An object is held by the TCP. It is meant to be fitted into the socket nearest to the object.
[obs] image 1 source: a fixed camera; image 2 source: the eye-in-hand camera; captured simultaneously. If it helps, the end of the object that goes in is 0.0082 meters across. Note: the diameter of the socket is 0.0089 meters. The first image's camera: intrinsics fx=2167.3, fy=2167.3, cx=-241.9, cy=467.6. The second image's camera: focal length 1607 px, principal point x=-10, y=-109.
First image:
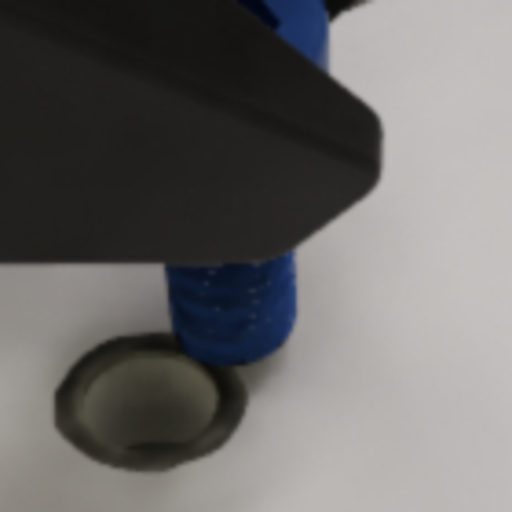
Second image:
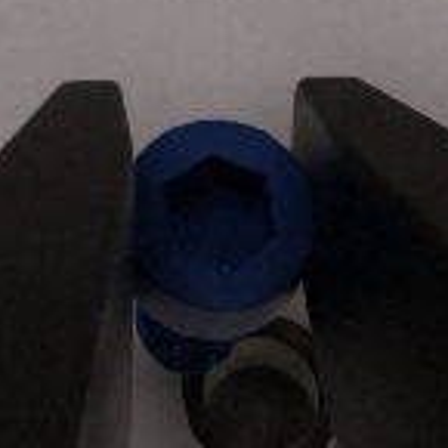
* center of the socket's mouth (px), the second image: x=260, y=393
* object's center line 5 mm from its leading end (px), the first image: x=230, y=273
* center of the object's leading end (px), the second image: x=186, y=321
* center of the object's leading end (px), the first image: x=233, y=318
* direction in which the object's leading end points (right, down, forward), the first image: [0.22, 0.54, 0.81]
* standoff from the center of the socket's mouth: 2.3 mm
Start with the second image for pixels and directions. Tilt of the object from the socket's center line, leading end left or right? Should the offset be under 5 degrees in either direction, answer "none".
left
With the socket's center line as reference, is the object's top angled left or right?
right
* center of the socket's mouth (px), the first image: x=149, y=399
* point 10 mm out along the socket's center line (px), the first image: x=141, y=297
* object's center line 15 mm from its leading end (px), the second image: x=202, y=267
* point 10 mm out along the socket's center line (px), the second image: x=260, y=362
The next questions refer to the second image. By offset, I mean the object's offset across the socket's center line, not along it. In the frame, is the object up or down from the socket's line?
It's up from the line in the frame.
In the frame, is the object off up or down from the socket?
up
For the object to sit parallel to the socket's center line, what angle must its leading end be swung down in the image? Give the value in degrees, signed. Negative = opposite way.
0.8
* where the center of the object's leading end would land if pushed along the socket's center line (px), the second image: x=187, y=329
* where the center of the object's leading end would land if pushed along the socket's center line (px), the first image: x=234, y=342
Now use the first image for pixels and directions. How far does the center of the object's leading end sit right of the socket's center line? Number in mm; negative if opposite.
5.8
